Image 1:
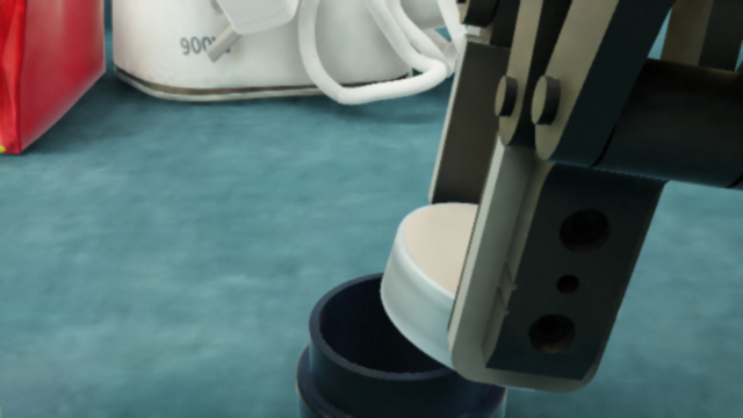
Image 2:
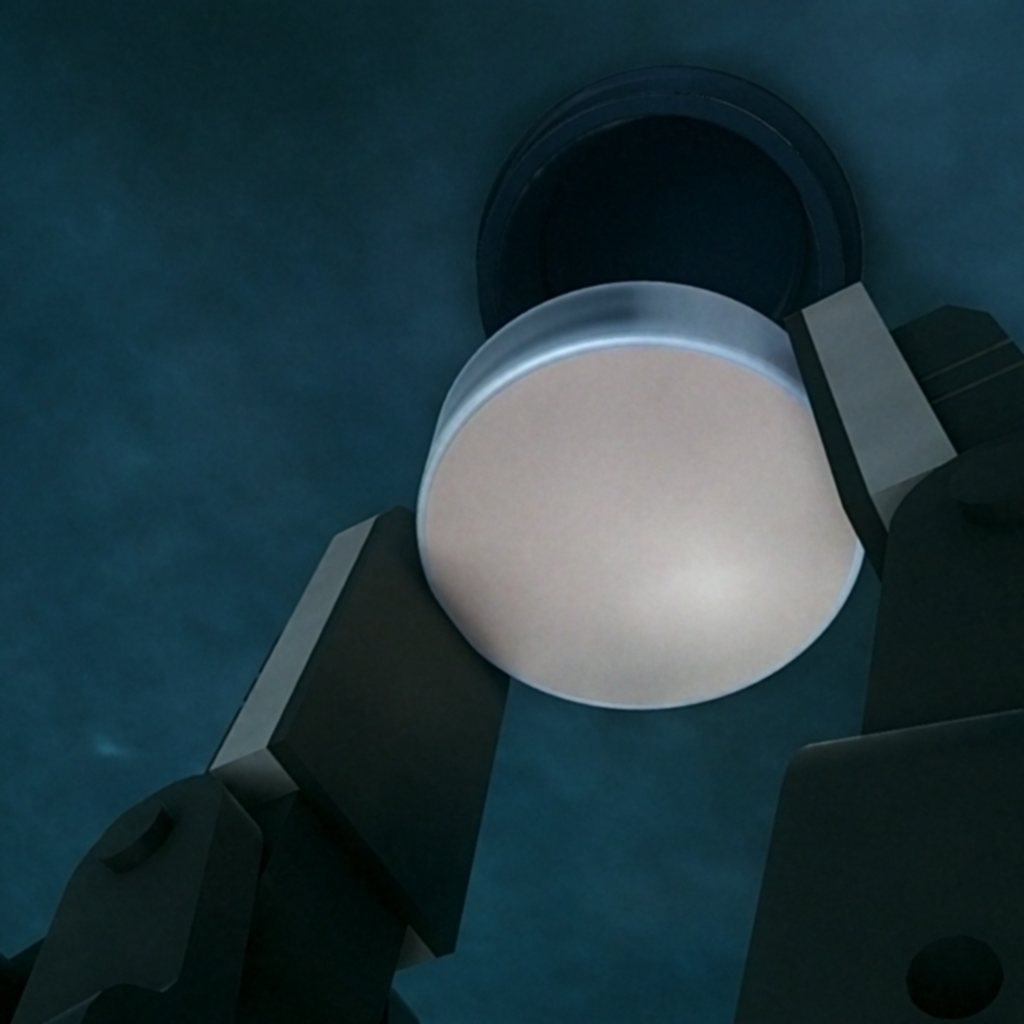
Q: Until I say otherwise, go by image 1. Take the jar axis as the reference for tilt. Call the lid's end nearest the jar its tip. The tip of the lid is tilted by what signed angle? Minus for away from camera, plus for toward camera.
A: +1.8°

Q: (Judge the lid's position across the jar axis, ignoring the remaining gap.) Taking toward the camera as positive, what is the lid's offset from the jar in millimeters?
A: 7.2 mm

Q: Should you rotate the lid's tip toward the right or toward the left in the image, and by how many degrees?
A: Toward the right, 14.3°

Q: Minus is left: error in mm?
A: 15.7 mm

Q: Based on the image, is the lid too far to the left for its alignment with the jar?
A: No
